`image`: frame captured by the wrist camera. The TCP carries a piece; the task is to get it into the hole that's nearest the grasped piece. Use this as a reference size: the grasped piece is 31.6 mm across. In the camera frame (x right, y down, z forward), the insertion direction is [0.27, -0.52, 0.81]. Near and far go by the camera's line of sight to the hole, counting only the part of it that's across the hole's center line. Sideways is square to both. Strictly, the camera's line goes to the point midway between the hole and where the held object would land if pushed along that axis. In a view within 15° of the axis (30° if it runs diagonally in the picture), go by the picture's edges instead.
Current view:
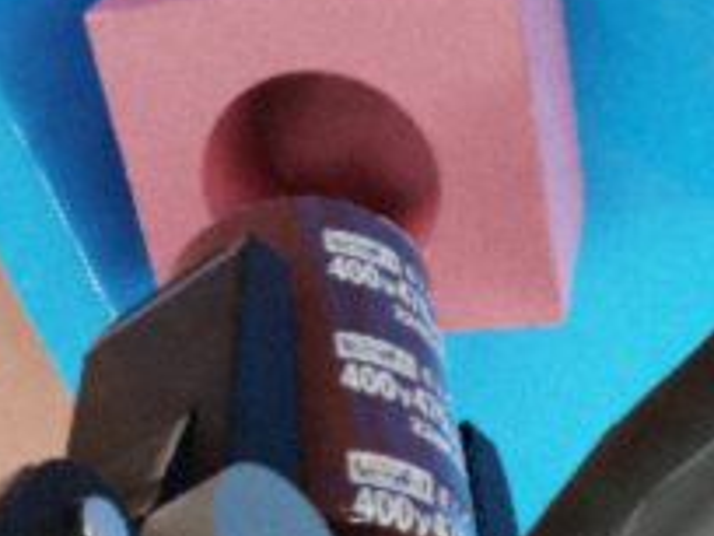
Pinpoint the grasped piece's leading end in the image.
(295, 300)
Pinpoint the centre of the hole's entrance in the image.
(318, 187)
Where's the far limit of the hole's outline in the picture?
(272, 282)
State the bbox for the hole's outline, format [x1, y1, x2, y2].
[201, 71, 440, 295]
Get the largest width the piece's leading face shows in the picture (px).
272 px
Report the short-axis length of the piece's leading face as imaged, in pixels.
204 px
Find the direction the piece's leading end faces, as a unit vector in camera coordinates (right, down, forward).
[-0.02, -0.70, 0.71]
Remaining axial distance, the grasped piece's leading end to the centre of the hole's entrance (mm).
31.6 mm
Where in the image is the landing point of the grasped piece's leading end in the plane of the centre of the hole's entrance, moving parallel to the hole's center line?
(348, 188)
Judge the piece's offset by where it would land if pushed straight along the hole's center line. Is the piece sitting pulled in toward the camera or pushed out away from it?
Pulled in toward the camera, 1.8 mm.
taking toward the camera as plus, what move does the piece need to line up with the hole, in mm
-1.8 mm
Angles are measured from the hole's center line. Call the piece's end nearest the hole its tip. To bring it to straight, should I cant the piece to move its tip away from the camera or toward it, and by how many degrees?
Tip away from the camera, 6°
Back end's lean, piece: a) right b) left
a
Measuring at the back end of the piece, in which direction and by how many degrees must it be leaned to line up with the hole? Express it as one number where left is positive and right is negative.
+20°
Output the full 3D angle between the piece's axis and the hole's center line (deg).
20 deg
